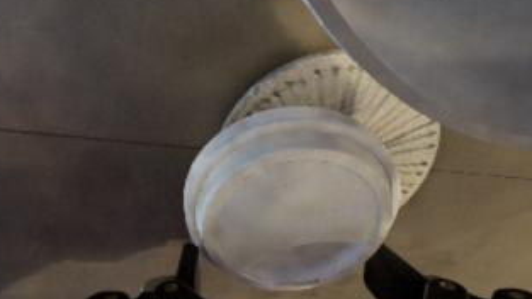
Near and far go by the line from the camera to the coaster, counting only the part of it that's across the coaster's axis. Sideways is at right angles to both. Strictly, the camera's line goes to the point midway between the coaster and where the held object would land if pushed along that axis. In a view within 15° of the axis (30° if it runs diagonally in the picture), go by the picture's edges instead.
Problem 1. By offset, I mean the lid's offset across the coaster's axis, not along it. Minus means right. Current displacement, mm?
21.9 mm
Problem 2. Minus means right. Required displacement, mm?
-21.9 mm
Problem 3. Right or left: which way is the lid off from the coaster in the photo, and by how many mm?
Left, 21.9 mm
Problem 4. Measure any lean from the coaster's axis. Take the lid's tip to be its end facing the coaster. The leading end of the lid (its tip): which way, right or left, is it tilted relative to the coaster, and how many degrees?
Right, 3°
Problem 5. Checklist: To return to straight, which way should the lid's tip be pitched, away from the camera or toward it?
The tip should be pitched 2° toward the camera.
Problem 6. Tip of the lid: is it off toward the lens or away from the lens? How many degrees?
Away from the lens, 2°
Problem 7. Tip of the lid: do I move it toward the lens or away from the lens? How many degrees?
Toward the lens, 2°
